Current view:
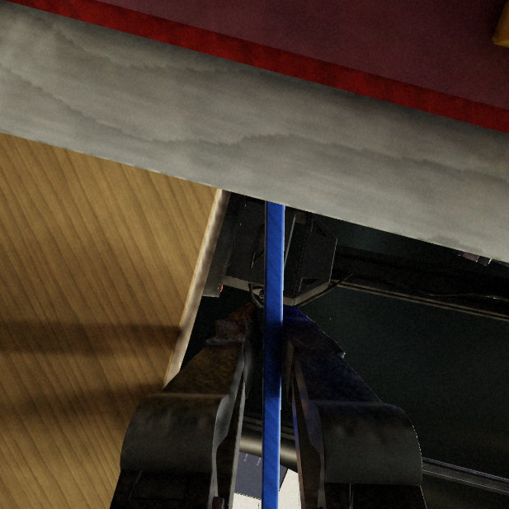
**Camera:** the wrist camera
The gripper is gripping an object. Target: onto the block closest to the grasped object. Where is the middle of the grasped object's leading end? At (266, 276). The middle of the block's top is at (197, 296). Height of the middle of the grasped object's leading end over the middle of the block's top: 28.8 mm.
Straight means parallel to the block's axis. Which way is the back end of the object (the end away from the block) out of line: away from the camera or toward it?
Toward it

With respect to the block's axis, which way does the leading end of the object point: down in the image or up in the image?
down

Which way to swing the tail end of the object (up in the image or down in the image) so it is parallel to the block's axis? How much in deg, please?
down, 15 degrees

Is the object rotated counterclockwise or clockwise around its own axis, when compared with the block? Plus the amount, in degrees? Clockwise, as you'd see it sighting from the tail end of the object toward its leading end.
clockwise, 2 degrees

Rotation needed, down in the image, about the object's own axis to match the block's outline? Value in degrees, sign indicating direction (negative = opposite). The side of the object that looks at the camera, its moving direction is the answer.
2

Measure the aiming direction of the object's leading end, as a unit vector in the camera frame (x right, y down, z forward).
[-1.00, -0.02, 0.04]

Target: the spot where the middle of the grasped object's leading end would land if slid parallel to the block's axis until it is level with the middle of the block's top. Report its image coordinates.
(208, 259)

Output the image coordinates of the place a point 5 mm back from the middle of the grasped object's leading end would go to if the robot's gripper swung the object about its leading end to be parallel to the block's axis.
(277, 279)

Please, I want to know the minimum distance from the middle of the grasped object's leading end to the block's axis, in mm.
18 mm
